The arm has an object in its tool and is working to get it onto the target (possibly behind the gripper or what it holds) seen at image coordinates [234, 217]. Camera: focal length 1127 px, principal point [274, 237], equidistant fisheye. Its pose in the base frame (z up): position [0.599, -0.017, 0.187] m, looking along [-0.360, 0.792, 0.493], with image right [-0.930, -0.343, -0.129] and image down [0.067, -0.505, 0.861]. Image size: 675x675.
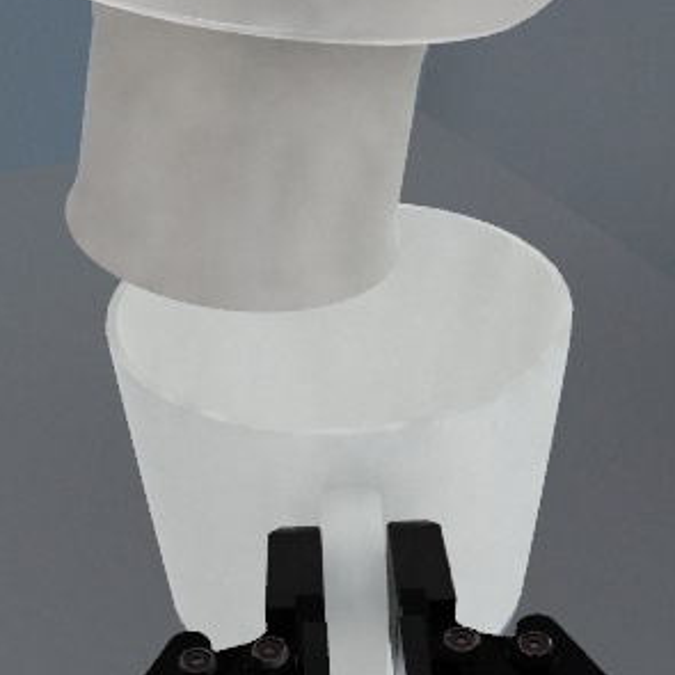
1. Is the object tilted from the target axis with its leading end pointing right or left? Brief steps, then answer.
Leading end at [338, 296]
50 mm back along its center line: [344, 496]
If it were straight, that would be at [302, 485]
The difference has a component of 43.1 px right
At about 4.55 px/mm, that's 43.1 / 4.55 = 9.5 mm
Its tail end leans asin(9.5 / 50) = 11° that way, so its leading end points left
=> Left

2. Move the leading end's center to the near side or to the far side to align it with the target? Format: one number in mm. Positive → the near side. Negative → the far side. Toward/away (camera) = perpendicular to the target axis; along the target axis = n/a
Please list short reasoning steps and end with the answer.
Leading end at [338, 296], target at [234, 217]
Gap along the axis ≈ 16.8 mm
Pushed straight on, it lands at [352, 222]
Its miss has a component of 13.8 px to the far side
Scale that way ≈ 2.57 px/mm
Offset = 13.8 / 2.57 = 5.4 mm
=> 5.4

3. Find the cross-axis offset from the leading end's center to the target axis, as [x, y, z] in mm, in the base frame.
[22.1, 4.6, 0.0]

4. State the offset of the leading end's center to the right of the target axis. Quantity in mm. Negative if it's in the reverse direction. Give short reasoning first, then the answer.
Leading end at [338, 296], target at [234, 217]
Gap along the axis ≈ 16.8 mm
Pushed straight on, it lands at [352, 222]
Its miss has a component of 118.0 px right
Scale that way ≈ 5.39 px/mm
Offset = 118.0 / 5.39 = 21.9 mm
=> 21.9

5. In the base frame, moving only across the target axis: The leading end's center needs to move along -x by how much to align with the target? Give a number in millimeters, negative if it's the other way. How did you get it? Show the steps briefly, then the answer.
Move right ≈ -21.9 mm, along [-0.90, -0.43, 0.00]
Move to the far side ≈ -5.4 mm, along [-0.43, 0.90, 0.00]
x: -21.9 × -0.9 + -5.4 × -0.43 = 22.0 mm
=> -22.0

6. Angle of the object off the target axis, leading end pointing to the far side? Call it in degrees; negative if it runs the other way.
3

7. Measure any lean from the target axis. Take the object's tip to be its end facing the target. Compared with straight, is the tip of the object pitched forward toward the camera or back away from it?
The tip is pitched back away from the camera.

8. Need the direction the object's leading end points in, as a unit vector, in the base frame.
[0.15, 0.12, -0.98]

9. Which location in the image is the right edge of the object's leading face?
[570, 293]

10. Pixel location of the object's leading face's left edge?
[110, 298]

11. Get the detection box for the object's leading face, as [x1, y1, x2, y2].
[105, 201, 570, 434]

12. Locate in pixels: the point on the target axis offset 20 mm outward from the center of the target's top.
[222, 307]

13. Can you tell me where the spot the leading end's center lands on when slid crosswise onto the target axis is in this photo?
[224, 293]

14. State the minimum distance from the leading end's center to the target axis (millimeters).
22.5 mm
